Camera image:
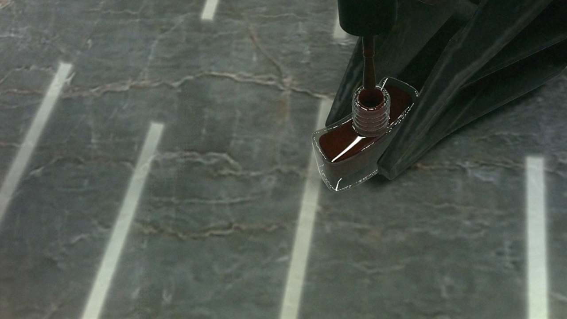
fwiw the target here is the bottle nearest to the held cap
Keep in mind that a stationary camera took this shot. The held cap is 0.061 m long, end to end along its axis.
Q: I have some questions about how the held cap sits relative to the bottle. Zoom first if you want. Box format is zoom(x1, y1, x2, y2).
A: zoom(330, 0, 450, 120)
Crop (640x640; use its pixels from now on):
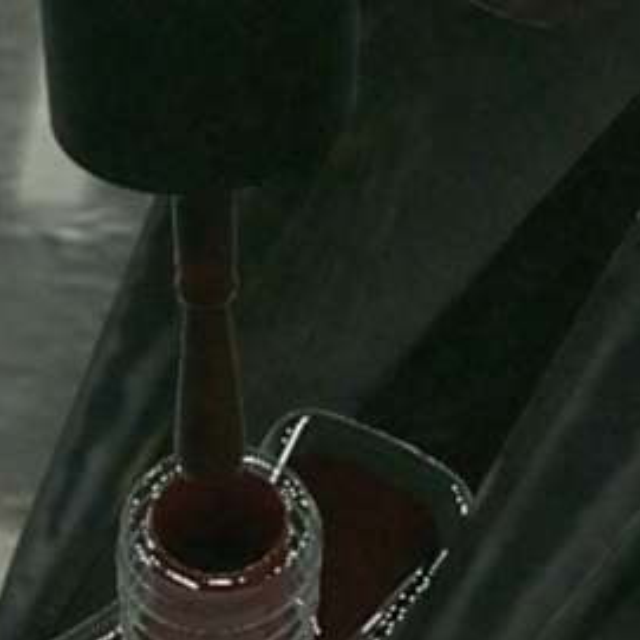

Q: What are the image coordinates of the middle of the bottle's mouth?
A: (218, 518)

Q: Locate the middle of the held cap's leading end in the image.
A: (211, 470)

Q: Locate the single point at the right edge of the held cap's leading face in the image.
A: (246, 470)

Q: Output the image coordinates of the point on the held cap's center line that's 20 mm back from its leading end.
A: (202, 185)

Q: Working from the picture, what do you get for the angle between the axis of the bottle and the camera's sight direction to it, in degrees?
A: 33

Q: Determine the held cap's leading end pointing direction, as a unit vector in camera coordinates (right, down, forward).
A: [0.16, 0.61, 0.77]

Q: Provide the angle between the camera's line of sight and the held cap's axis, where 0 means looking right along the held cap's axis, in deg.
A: 46

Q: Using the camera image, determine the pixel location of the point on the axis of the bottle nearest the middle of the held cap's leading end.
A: (219, 497)

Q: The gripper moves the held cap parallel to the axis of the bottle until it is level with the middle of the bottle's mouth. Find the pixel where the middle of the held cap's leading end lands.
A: (210, 492)

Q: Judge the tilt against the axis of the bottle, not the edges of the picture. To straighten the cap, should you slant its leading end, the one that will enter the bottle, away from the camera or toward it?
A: away

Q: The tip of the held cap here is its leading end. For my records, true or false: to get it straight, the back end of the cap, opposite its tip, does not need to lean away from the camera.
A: True

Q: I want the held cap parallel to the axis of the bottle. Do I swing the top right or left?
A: right

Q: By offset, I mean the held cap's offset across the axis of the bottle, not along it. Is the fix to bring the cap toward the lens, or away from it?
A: Toward the lens, 2 mm.

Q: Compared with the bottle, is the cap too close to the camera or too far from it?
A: Too far
